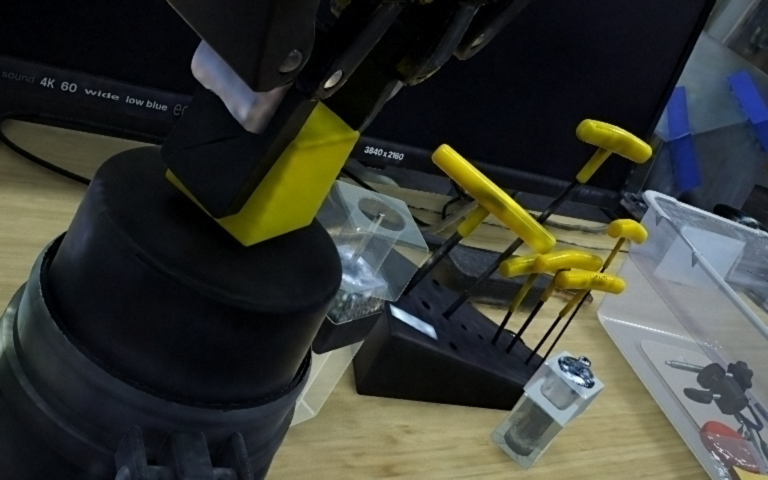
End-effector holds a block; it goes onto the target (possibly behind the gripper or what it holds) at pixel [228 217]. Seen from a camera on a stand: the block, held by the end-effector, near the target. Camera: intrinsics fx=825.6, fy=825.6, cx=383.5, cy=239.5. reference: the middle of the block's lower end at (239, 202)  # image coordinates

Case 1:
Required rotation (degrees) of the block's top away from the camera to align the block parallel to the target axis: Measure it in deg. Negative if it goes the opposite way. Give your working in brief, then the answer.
Bottom at (239, 202)
10 mm back along its center line: (256, 169)
If it were straight, that would be at (256, 168)
The difference has a component of 0.3 px nearer to the camera
At about 1.86 px/mm, that's 0.3 / 1.86 = 0.2 mm
Its top leans asin(0.2 / 10) = 1° that way, so its bottom points further from the camera
=> 1
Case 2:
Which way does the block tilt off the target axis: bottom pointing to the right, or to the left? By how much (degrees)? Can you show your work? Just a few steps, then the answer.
Bottom at (239, 202)
10 mm back along its center line: (256, 169)
If it were straight, that would be at (256, 168)
The difference has a component of 0.7 px to the right
At about 4.35 px/mm, that's 0.7 / 4.35 = 0.2 mm
Its top leans asin(0.2 / 10) = 1° that way, so its bottom points to the left
=> Left, 1°
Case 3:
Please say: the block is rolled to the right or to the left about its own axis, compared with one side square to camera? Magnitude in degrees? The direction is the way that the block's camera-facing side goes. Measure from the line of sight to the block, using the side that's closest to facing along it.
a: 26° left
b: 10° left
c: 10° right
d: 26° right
a
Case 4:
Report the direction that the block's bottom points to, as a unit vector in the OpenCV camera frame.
[-0.48, 0.75, 0.45]
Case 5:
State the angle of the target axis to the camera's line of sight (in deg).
60°
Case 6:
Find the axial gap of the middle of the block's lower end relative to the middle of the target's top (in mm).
4.9 mm
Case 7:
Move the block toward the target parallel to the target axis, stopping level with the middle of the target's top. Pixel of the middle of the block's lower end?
(231, 218)
